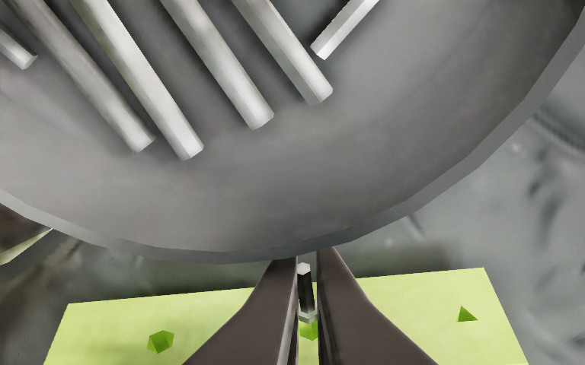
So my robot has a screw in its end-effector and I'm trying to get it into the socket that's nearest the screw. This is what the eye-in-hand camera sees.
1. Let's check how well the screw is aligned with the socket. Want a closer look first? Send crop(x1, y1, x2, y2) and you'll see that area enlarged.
crop(270, 235, 400, 365)
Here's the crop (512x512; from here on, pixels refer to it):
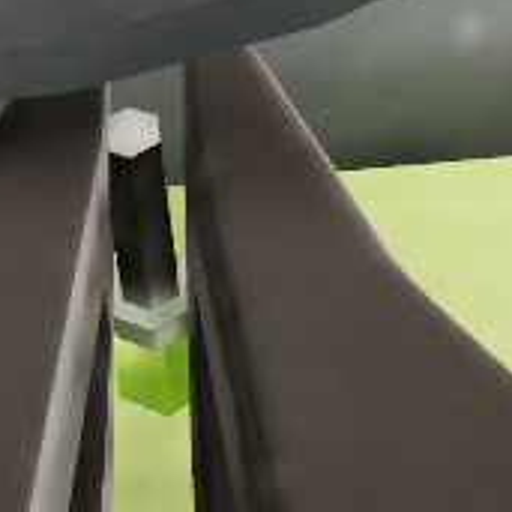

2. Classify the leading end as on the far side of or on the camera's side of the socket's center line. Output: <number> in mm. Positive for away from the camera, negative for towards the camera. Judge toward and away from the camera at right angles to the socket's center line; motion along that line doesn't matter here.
-3.0
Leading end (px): (154, 316)
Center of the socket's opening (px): (164, 369)
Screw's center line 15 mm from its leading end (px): (131, 150)
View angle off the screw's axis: 38°
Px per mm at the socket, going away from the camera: 12.9
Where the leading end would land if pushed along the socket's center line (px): (165, 409)
